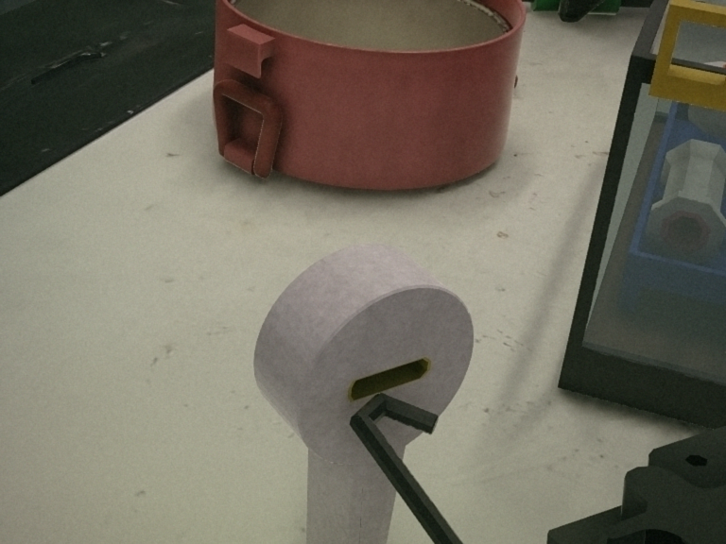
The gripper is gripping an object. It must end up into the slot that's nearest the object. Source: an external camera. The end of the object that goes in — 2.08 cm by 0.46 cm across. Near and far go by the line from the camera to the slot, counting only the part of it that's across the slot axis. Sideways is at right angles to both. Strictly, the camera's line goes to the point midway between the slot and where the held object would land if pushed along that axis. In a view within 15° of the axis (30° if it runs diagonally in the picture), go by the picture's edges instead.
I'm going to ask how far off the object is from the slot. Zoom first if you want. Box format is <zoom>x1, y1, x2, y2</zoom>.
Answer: <zoom>200, 144, 600, 544</zoom>
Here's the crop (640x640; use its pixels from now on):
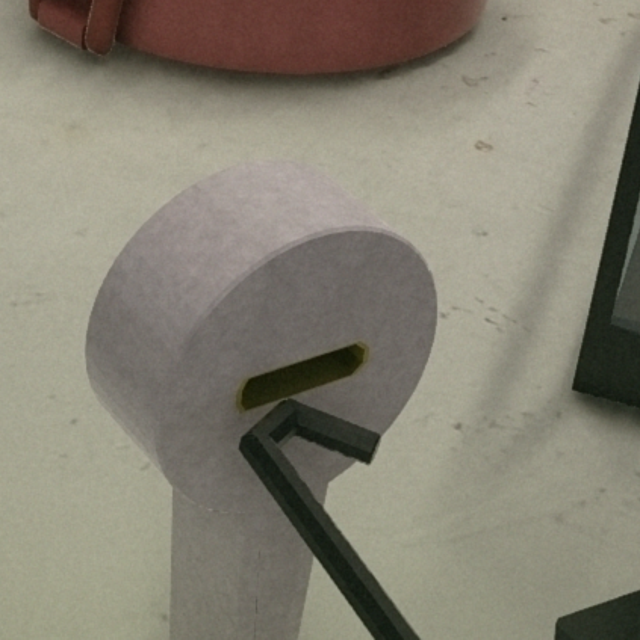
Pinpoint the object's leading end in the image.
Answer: (279, 406)
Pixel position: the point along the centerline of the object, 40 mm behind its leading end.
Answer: (421, 593)
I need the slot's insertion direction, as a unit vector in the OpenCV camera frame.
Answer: [-0.55, -0.48, 0.68]
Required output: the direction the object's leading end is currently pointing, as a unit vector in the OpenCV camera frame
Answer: [-0.46, -0.54, 0.71]
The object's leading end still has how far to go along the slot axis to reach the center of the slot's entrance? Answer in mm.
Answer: 4.3 mm
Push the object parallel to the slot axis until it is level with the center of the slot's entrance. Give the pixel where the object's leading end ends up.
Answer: (263, 389)
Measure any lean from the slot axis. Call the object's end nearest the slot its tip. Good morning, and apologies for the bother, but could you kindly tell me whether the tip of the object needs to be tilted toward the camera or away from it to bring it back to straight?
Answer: Toward
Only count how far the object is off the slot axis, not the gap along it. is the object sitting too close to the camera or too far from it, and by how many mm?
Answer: too close to the camera, 4.5 mm
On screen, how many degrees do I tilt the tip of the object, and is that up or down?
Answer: 6°, down
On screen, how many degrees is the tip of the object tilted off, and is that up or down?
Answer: 6°, up
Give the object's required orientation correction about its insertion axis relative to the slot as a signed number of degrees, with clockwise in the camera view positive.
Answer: -6°
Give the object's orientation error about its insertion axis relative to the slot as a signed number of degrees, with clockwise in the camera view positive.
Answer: 6°
